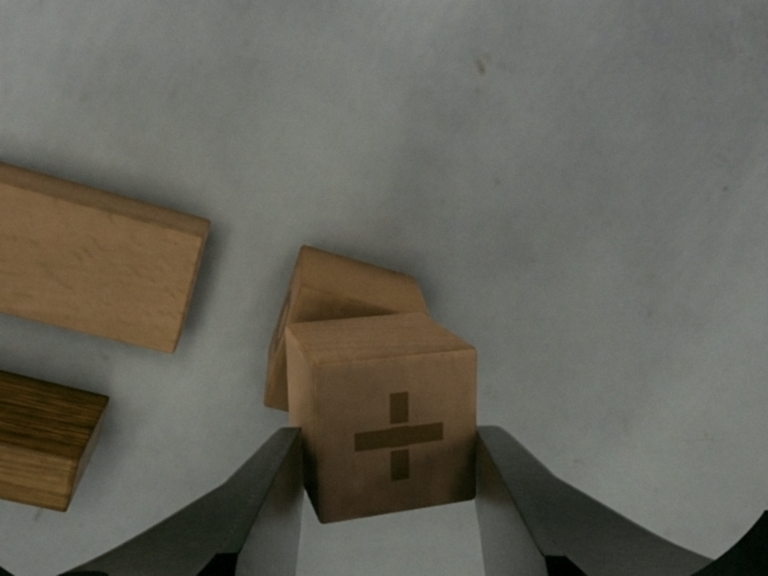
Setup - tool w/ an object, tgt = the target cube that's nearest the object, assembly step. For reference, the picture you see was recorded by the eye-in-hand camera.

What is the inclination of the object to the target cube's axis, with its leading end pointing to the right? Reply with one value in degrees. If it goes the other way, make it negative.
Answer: -12.0
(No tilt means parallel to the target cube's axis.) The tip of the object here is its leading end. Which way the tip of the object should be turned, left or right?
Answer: It should be turned to the right.
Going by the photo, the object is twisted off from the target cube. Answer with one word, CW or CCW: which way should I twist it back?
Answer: CW
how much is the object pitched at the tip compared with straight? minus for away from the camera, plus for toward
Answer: -8.3°
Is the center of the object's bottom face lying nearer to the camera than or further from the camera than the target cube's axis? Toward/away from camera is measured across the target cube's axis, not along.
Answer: further
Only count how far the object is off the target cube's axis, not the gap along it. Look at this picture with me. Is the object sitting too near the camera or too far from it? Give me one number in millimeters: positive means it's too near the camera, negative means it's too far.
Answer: -2.1 mm
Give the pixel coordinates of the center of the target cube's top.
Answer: [347, 365]
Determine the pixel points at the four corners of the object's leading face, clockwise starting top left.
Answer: [284, 323], [422, 311], [423, 440], [290, 459]
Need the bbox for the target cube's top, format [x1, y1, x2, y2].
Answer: [261, 284, 435, 439]
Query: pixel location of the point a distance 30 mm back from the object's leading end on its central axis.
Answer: [399, 436]
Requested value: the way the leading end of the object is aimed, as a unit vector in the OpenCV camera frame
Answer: [-0.29, -0.19, 0.94]
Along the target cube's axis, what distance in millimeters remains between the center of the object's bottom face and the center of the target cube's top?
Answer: 5.3 mm
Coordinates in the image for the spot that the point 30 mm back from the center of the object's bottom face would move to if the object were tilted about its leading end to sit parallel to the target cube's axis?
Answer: [367, 464]
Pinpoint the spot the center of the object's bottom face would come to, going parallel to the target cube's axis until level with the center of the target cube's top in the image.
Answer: [355, 373]
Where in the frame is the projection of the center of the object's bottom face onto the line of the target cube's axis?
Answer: [348, 376]
